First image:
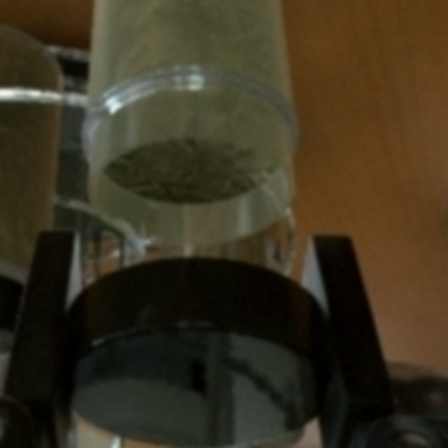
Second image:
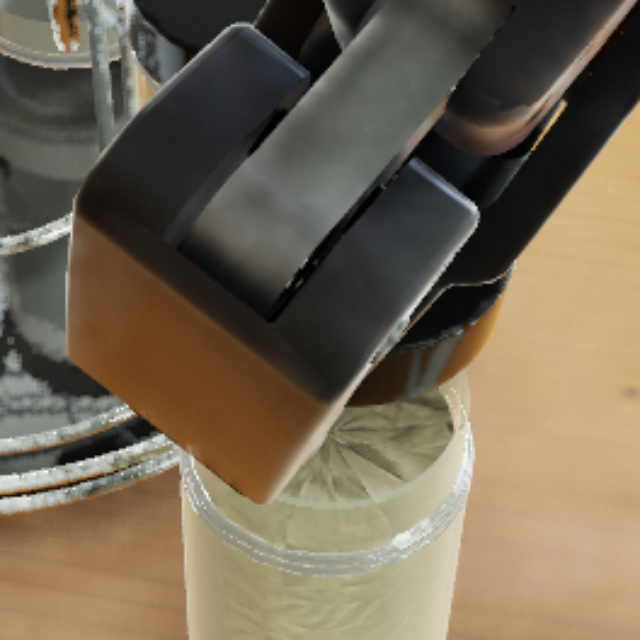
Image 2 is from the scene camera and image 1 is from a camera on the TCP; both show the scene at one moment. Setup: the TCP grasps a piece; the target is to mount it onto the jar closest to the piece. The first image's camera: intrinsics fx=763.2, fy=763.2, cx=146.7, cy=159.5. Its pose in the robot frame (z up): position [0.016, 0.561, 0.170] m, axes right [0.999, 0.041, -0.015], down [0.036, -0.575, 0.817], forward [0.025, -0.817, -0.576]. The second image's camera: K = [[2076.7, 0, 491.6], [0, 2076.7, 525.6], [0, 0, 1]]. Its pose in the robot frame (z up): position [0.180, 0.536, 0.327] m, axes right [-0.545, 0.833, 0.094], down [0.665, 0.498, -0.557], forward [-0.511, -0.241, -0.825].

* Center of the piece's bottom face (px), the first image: [194, 329]
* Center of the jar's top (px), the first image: [190, 196]
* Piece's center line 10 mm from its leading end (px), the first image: [195, 383]
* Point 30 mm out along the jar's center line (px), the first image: [194, 342]
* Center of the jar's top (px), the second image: [329, 393]
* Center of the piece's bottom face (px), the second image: [334, 266]
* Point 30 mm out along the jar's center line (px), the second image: [336, 253]
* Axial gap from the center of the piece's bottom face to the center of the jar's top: 28 mm
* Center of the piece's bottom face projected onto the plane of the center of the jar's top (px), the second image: [328, 393]
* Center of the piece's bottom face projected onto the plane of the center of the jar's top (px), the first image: [191, 196]
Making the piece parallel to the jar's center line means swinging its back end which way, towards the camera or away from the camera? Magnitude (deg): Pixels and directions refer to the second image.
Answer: 3° away
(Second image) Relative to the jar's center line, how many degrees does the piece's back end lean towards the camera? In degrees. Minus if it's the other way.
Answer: +3
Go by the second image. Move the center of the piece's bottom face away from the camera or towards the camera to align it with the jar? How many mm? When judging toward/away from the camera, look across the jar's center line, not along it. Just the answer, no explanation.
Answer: 0 mm
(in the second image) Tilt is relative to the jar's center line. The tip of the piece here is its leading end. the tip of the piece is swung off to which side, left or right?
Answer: left
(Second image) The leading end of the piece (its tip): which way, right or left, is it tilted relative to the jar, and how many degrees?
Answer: Left, 6°
